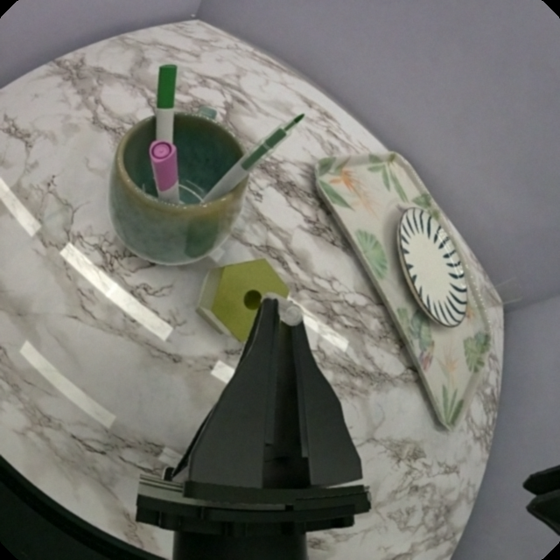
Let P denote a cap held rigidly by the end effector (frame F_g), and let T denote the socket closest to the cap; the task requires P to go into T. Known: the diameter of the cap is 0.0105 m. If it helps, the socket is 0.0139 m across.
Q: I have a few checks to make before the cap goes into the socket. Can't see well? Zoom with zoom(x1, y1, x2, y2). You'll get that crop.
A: zoom(220, 220, 360, 360)
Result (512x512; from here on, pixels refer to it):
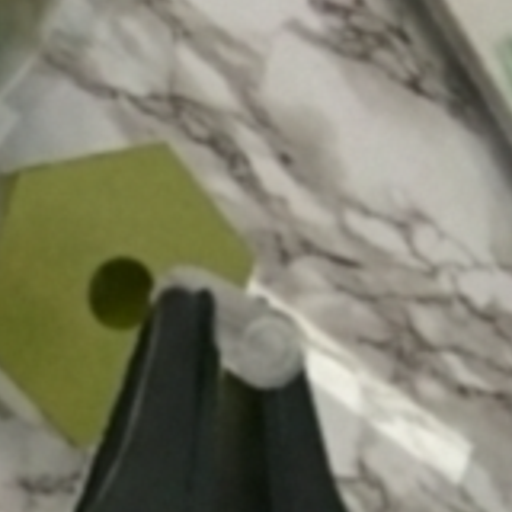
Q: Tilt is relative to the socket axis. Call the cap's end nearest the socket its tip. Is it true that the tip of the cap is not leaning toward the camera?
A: Yes
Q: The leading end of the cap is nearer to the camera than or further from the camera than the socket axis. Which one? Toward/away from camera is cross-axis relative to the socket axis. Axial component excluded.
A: nearer
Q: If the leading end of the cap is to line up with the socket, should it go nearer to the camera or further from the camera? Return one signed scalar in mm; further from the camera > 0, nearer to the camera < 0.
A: 4.9
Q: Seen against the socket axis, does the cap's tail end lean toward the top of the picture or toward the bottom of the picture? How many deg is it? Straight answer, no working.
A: 6 deg down
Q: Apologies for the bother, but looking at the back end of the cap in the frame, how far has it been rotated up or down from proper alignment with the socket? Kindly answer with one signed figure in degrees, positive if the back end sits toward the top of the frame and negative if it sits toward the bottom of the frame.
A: -6°
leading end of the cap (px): (184, 299)
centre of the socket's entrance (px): (122, 293)
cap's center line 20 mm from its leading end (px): (220, 320)
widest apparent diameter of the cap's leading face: 69 px
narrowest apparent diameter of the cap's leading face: 66 px
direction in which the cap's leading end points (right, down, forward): [-0.27, -0.06, 0.96]
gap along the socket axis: 33.4 mm
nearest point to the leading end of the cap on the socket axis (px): (211, 307)
